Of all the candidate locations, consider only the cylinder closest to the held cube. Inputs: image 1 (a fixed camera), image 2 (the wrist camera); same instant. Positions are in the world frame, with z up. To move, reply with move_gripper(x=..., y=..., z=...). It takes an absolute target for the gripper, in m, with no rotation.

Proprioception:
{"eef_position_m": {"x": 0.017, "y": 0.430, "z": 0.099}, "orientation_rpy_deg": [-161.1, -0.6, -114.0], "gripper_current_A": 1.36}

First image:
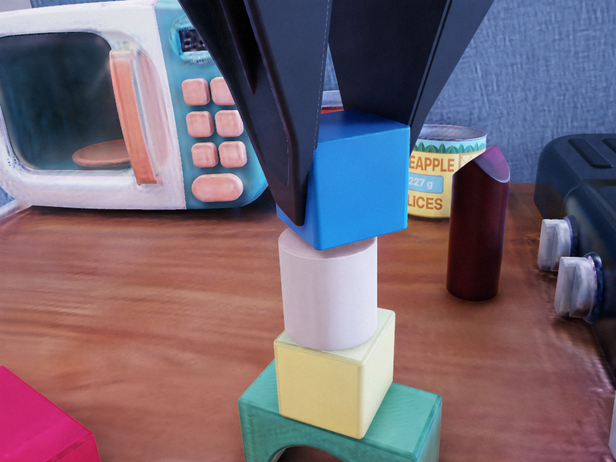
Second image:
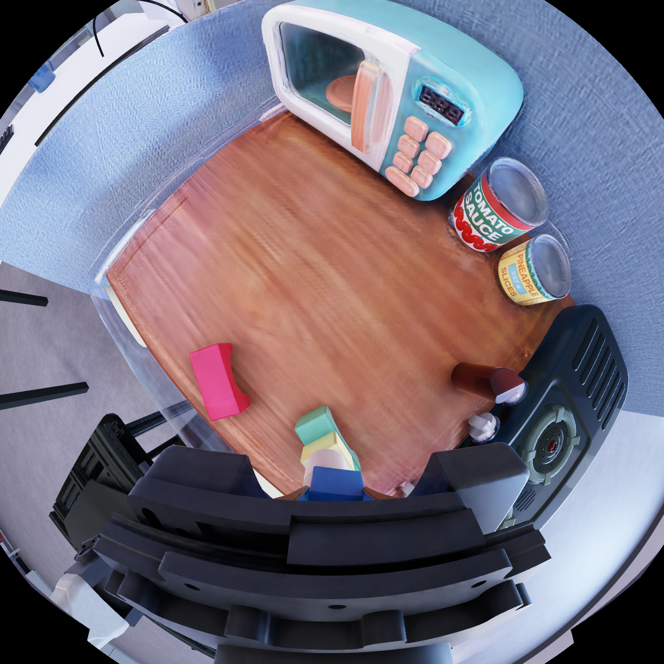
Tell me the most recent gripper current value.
1.36 A

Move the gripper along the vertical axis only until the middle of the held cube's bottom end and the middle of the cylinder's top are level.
move_gripper(x=0.017, y=0.430, z=0.096)
